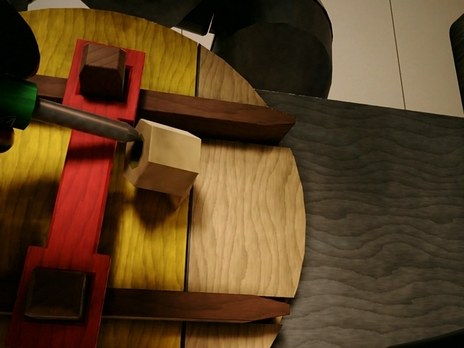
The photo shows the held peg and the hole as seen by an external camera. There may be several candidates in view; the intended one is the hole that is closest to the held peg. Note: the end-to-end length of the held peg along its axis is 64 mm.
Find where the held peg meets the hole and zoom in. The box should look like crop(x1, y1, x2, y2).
crop(40, 70, 180, 210)
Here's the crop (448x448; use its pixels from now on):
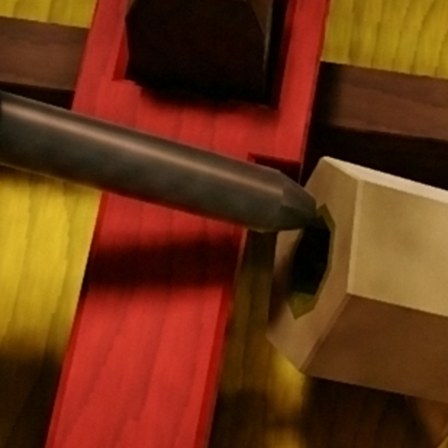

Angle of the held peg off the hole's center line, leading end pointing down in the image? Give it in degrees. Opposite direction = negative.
+1

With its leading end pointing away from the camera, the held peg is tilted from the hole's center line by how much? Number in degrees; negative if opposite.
+1

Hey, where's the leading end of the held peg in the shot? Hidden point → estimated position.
[310, 212]

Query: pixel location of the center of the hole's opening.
[309, 261]

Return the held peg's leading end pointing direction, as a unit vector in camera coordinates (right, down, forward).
[0.81, 0.21, 0.55]

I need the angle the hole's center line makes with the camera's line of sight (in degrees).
69°

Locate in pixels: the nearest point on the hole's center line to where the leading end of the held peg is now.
[296, 258]

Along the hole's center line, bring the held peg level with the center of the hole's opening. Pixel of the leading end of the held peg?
[323, 215]
